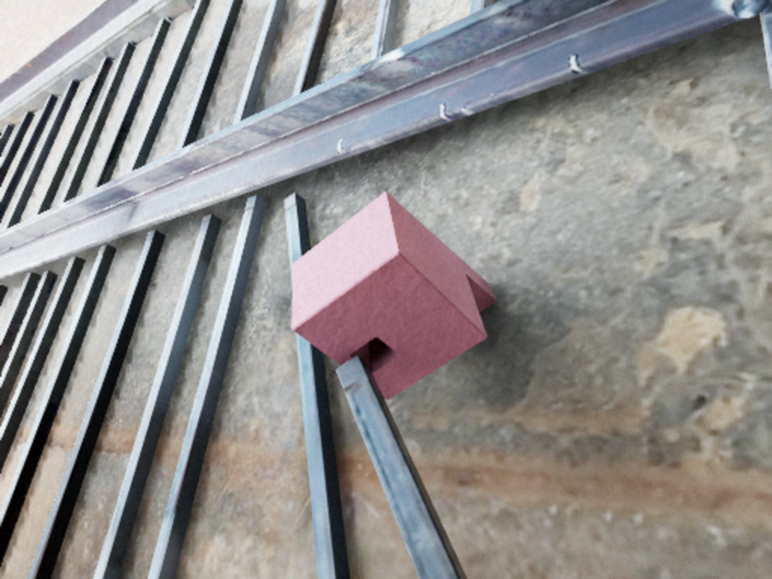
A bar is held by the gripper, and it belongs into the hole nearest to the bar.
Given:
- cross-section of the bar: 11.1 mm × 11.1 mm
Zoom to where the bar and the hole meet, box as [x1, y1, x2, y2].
[250, 300, 410, 460]
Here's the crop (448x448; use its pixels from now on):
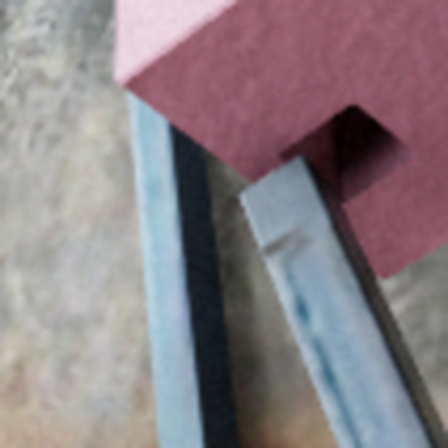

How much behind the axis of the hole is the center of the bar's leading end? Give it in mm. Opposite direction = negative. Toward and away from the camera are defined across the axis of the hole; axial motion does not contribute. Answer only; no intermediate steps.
2.0

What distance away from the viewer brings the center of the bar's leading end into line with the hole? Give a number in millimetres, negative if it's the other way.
-2.0

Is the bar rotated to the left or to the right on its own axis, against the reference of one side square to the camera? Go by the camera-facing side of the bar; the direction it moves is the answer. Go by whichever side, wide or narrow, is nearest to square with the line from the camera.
left

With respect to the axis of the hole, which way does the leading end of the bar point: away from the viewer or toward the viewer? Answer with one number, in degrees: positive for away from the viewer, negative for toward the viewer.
0.6

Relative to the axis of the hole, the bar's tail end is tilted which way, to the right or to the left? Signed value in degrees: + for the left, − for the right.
-13.2

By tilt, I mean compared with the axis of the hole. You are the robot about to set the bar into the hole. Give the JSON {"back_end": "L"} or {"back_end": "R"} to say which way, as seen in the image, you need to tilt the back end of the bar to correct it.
{"back_end": "L"}

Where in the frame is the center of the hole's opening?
[347, 155]

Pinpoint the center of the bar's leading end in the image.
[287, 192]

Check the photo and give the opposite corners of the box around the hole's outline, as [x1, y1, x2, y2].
[275, 102, 418, 205]

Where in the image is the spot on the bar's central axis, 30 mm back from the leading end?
[354, 348]

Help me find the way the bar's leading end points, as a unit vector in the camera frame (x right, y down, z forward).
[-0.33, -0.57, 0.75]

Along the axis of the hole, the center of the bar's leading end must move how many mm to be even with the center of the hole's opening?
4.1 mm

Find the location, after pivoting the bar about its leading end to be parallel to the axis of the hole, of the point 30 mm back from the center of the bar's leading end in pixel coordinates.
[302, 361]

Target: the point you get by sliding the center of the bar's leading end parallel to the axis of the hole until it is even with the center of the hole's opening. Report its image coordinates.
[285, 172]
